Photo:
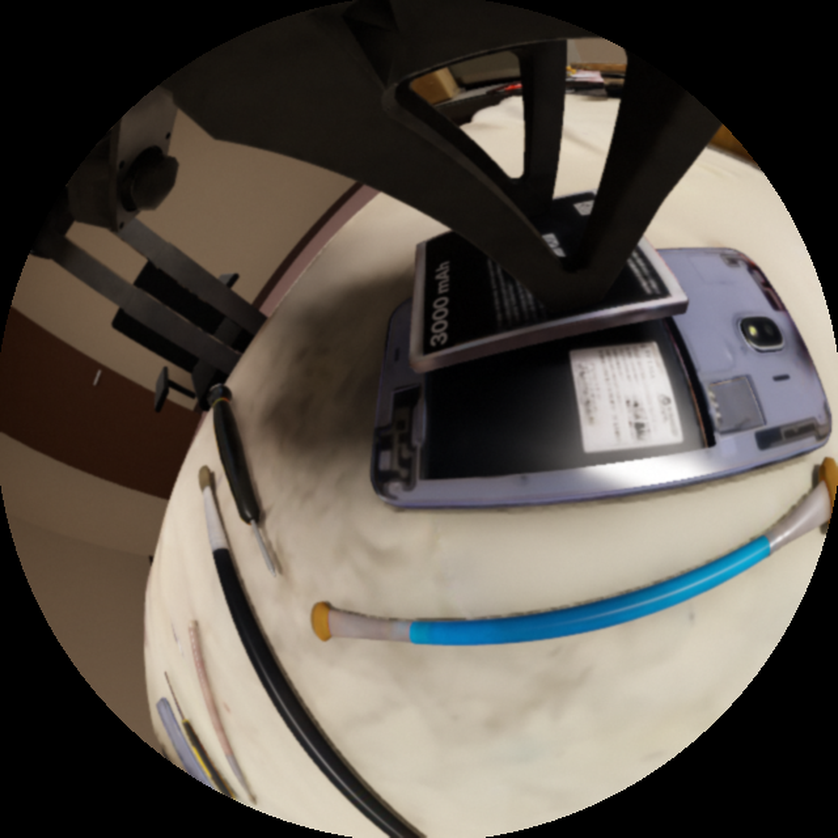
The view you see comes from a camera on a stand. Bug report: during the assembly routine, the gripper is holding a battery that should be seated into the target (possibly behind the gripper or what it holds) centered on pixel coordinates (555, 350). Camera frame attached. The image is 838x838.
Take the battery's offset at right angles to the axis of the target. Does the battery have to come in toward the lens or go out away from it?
in

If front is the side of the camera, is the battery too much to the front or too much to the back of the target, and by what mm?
Too much to the back, 29.3 mm.

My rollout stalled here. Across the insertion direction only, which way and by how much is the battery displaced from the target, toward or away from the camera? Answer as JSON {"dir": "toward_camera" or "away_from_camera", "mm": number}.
{"dir": "away_from_camera", "mm": 29.3}

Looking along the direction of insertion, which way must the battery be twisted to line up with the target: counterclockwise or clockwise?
clockwise

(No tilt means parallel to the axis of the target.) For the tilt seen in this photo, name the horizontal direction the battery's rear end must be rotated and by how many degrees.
Right, 4°

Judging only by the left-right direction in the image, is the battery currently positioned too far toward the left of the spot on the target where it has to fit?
Yes

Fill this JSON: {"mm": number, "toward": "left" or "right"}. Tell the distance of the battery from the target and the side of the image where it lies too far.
{"mm": 3.4, "toward": "left"}

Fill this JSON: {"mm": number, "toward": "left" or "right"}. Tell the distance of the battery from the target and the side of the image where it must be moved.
{"mm": 3.4, "toward": "right"}
